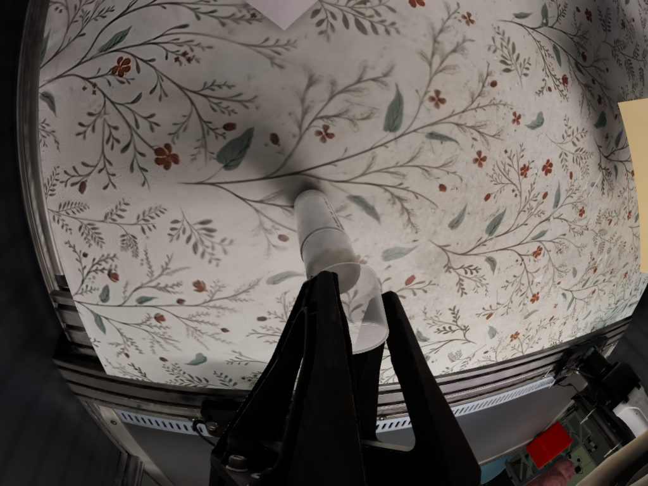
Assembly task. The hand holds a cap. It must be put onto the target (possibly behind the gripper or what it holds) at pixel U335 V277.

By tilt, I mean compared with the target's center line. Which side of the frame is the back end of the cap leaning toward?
Left
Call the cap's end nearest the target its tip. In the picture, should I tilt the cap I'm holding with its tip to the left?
Yes
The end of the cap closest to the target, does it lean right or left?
It leans right.
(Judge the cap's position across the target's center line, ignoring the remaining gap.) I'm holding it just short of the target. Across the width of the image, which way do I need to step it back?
To the left.
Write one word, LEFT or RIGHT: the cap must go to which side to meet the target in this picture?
LEFT
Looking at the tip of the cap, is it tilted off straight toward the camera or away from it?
Toward
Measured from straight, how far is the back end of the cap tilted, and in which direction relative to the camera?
17°, away from the camera
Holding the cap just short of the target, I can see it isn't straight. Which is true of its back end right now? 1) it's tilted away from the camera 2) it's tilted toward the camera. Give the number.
1
